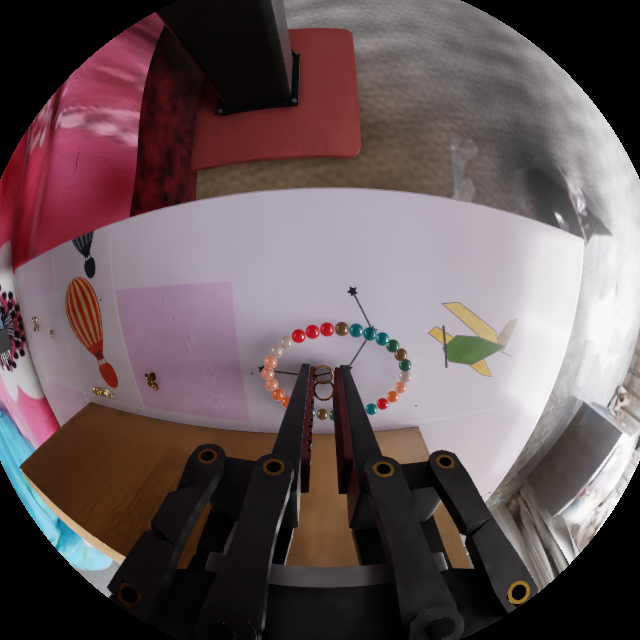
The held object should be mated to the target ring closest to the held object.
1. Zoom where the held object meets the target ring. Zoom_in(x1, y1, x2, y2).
zoom_in(270, 330, 370, 430)
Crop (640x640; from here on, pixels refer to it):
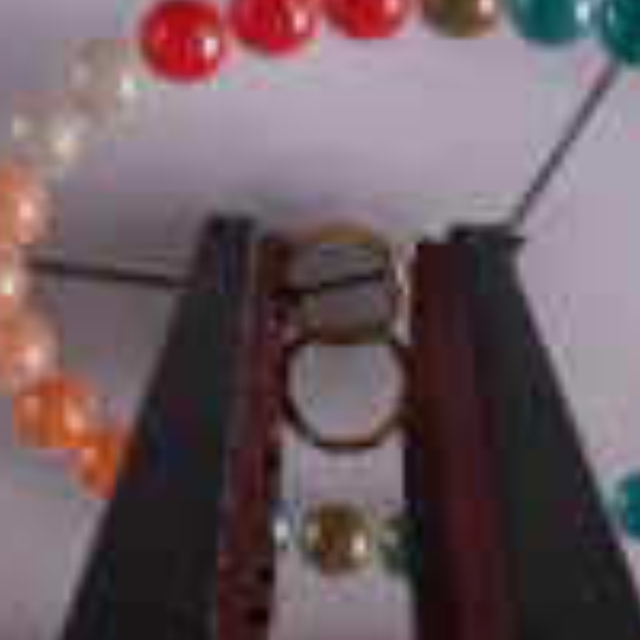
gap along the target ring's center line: 4.9 mm

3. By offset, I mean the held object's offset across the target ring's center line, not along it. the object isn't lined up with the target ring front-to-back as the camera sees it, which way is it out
back, away from the camera

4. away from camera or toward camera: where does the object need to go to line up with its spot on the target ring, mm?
toward camera, 6.5 mm

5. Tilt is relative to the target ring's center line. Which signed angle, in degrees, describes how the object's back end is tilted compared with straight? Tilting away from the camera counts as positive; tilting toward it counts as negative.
-22.1°

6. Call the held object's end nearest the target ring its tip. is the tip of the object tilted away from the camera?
yes
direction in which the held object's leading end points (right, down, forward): [-0.01, 0.10, 0.99]
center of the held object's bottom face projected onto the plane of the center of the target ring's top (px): (340, 355)
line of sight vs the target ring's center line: 29.7 degrees
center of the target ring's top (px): (341, 295)
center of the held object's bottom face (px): (341, 383)
